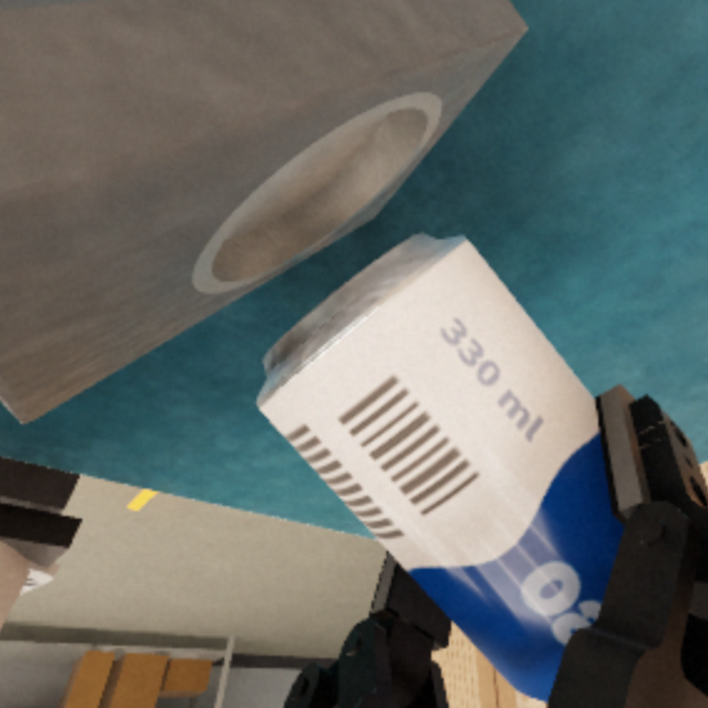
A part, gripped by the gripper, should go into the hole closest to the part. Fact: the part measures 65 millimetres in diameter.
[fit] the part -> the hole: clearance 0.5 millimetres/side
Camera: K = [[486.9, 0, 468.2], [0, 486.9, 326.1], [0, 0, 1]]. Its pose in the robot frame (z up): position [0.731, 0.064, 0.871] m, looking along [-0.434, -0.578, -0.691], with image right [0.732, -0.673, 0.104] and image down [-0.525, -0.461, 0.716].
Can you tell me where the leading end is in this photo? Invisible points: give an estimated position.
[346, 295]
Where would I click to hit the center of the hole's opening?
[327, 200]
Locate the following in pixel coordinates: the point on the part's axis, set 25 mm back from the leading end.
[409, 370]
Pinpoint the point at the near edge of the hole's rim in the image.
[304, 161]
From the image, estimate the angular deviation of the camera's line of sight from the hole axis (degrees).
76
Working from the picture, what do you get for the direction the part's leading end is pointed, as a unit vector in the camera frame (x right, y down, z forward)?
[-0.63, -0.77, -0.12]
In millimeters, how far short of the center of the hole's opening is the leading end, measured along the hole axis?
22 mm
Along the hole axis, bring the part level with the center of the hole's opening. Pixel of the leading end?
[288, 225]
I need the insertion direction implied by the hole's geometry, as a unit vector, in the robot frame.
[0.00, 0.84, -0.54]
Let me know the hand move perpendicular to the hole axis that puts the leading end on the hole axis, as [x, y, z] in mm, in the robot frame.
[7.8, -5.1, -8.0]
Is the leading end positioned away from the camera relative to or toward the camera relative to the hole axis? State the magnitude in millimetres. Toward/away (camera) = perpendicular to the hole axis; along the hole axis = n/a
Unclear from this view: probably between 13 mm toward and 2 mm toward. I'd look again from closer, or from another side.
